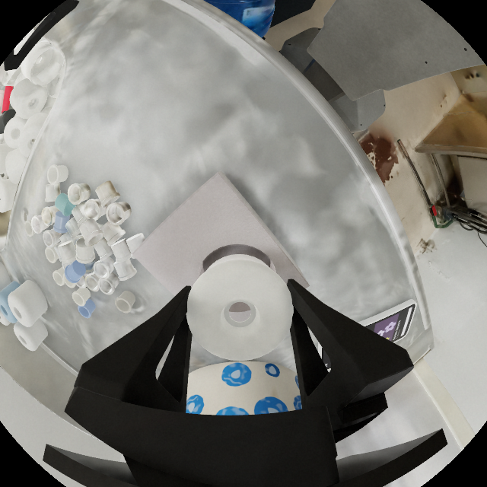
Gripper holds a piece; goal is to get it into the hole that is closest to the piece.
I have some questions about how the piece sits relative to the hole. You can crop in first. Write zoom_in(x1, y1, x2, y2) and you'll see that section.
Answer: zoom_in(120, 160, 330, 370)
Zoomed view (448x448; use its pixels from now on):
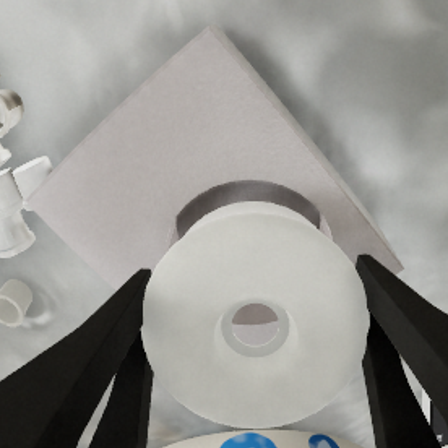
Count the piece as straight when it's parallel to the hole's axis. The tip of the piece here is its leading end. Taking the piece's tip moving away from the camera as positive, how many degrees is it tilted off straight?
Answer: 19°
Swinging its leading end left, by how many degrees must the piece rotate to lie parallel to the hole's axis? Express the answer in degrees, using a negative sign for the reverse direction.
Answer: 0
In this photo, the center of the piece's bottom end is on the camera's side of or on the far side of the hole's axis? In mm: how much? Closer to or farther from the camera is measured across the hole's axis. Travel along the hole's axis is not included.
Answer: far side, 5 mm
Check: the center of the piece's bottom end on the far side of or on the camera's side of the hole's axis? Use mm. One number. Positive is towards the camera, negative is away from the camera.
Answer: -5
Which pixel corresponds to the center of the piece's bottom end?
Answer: (253, 286)
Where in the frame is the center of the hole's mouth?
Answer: (249, 259)
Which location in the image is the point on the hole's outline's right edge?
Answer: (333, 255)
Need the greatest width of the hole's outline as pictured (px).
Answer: 169 px
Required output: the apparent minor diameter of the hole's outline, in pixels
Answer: 145 px
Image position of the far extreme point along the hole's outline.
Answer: (252, 325)
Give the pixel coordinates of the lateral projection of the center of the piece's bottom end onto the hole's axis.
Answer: (250, 274)
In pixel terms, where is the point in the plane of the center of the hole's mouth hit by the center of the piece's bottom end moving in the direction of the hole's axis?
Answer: (252, 271)
